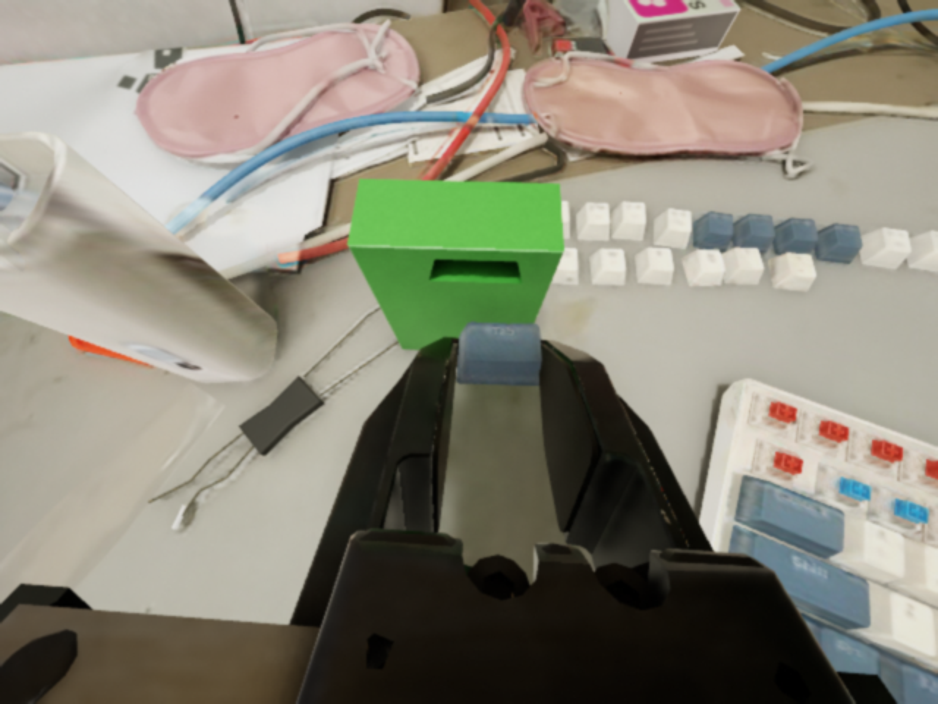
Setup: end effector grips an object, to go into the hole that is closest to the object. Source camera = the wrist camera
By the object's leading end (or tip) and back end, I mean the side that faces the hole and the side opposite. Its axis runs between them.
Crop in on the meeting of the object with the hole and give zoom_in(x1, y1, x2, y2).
zoom_in(360, 160, 640, 440)
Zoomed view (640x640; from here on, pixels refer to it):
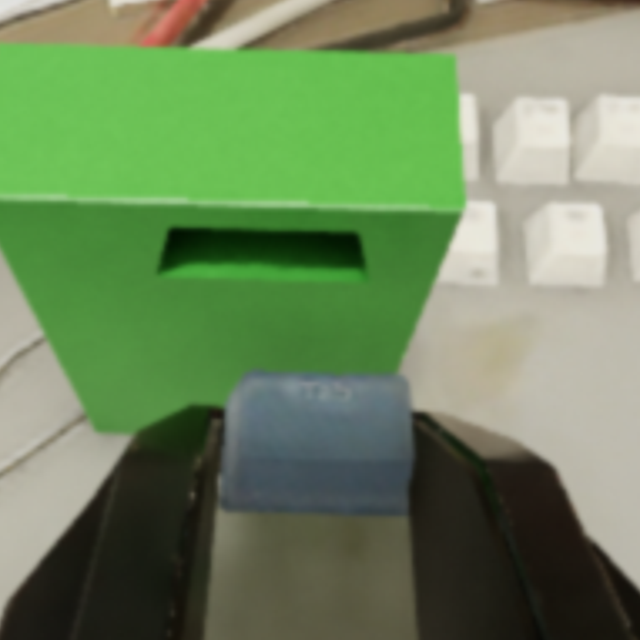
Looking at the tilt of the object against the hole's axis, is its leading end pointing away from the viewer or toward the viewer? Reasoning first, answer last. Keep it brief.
Leading end at (322, 385)
10 mm back along its center line: (324, 445)
If it were straight, that would be at (321, 452)
The difference has a component of 5.0 px toward the viewer
At about 2.46 px/mm, that's 5.0 / 2.46 = 2.0 mm
Its back end leans asin(2.0 / 10) = 12° that way, so its leading end points away from the viewer
=> Away
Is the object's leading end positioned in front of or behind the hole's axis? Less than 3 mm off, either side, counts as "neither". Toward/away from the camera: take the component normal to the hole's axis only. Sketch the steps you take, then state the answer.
Leading end at (322, 385), hole at (263, 255)
Gap along the axis ≈ 15.0 mm
Pushed straight in, it lands at (322, 292)
Its miss has a component of 35.8 px away from the viewer
Scale that way ≈ 3.76 px/mm
Offset = 35.8 / 3.76 = 9.5 mm
=> Behind
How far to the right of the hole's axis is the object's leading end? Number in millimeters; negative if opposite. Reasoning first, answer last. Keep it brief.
Leading end at (322, 385), hole at (263, 255)
Gap along the axis ≈ 15.0 mm
Pushed straight in, it lands at (322, 292)
Its miss has a component of 60.1 px to the right
Scale that way ≈ 7.03 px/mm
Offset = 60.1 / 7.03 = 8.5 mm
=> 8.5
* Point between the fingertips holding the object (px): (323, 423)
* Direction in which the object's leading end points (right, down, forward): [0.03, -0.85, 0.53]
